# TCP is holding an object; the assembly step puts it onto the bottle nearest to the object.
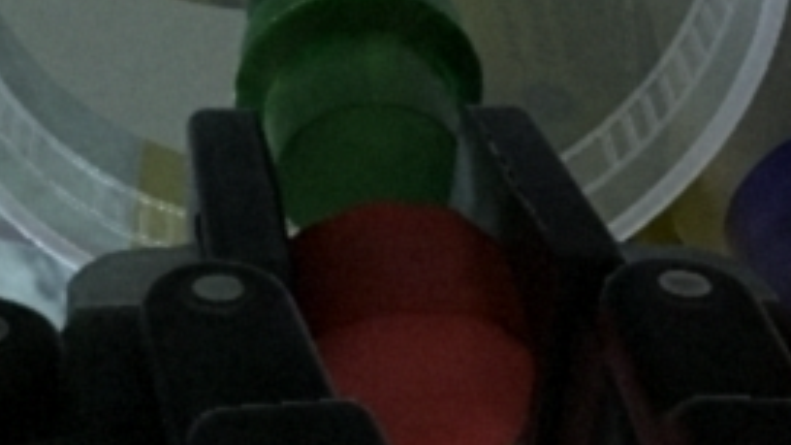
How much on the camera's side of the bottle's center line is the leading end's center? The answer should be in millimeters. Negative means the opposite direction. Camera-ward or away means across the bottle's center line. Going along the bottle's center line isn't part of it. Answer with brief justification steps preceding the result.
Leading end at (381, 295), bottle at (368, 181)
Gap along the axis ≈ 21.0 mm
Pushed straight on, it lands at (365, 158)
Its miss has a component of 22.9 px toward the camera
Scale that way ≈ 7.41 px/mm
Offset = 22.9 / 7.41 = 3.1 mm
=> 3.1
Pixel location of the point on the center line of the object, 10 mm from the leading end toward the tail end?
(399, 369)
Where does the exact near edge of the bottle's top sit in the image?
(359, 103)
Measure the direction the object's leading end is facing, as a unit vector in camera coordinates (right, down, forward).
[-0.03, -0.59, 0.81]
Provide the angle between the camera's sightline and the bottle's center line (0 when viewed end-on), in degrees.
39°
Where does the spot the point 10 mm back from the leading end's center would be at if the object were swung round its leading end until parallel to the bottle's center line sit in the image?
(390, 371)
